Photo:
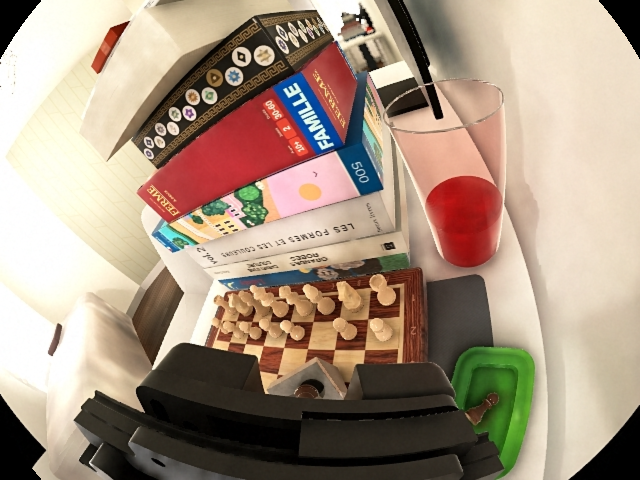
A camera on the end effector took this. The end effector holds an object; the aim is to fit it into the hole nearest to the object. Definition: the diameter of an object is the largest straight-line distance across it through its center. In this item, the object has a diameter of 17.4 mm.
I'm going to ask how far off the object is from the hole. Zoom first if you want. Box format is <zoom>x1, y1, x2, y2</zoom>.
<zoom>230, 340, 330, 440</zoom>
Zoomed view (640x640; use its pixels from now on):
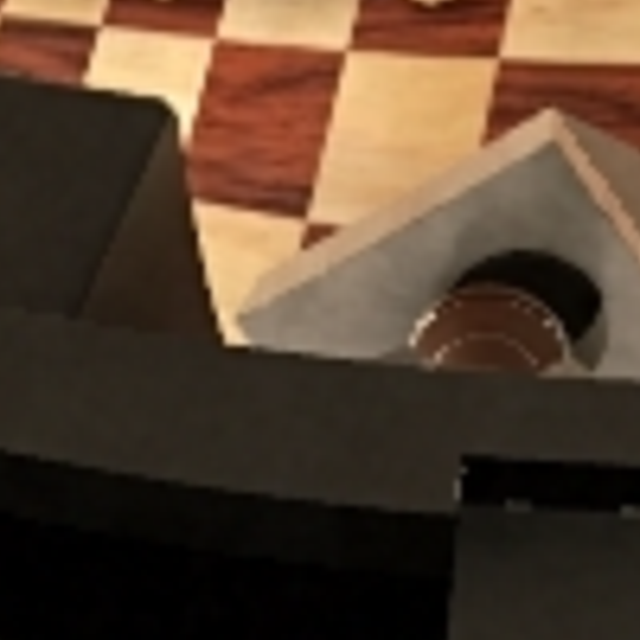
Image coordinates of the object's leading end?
(489, 354)
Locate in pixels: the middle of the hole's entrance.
(525, 326)
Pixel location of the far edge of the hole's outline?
(521, 400)
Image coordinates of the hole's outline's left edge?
(441, 321)
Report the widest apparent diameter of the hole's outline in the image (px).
168 px
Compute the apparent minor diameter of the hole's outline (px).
150 px
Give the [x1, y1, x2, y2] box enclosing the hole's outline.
[441, 249, 609, 400]
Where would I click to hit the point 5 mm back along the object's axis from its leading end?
(488, 367)
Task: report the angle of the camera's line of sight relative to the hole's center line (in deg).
18°
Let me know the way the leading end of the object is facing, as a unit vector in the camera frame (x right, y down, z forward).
[-0.02, 0.29, 0.96]
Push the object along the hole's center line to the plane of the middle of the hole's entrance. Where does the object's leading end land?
(490, 348)
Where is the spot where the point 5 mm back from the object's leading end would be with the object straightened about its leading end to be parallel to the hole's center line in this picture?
(488, 368)
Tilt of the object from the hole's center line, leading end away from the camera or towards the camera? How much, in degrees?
Hard to tell from this view: probably between 16° towards and 17° away. A closer look or another angle would help.
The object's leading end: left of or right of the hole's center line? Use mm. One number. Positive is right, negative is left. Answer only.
-3.8
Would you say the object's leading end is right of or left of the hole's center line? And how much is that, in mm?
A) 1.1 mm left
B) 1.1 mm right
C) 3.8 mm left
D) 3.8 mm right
C
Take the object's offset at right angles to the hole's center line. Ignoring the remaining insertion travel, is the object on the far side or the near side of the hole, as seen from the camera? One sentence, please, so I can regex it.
It is on the far side.
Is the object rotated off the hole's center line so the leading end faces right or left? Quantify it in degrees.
Unclear from this view: probably between 11° left and 19° right. I'd look again from closer, or from another side.
